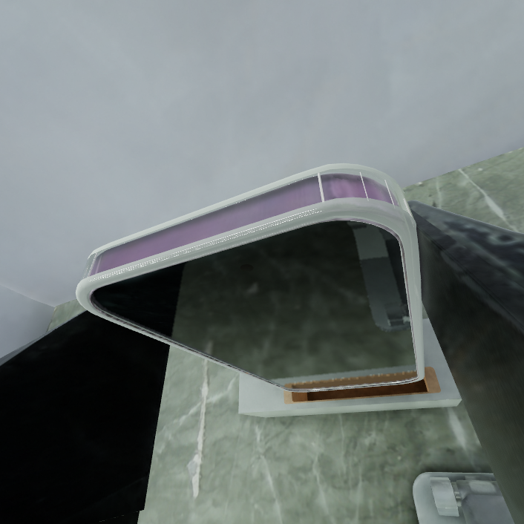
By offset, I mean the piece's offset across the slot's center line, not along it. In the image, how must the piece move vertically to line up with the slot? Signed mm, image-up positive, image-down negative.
-3.8 mm

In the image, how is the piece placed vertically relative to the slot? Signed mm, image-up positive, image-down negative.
+3.8 mm

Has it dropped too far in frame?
No
